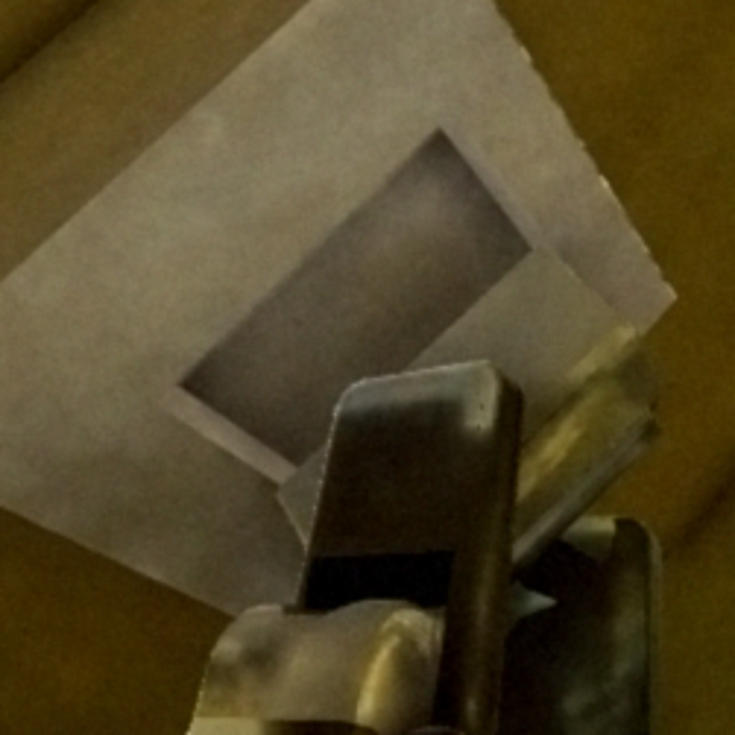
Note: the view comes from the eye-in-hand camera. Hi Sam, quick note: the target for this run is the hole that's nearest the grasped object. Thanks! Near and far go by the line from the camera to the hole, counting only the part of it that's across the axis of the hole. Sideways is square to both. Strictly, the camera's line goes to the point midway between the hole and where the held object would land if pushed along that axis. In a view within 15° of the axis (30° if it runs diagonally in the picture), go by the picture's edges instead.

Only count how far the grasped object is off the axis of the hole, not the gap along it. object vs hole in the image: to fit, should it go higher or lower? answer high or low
high

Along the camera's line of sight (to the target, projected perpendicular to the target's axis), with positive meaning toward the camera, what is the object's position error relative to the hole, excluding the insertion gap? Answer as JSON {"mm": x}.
{"mm": -19.7}

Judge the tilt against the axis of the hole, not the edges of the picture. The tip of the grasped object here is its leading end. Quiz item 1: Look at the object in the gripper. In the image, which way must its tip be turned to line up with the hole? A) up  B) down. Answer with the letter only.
B

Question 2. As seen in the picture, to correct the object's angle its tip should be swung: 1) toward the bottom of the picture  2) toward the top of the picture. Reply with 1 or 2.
1
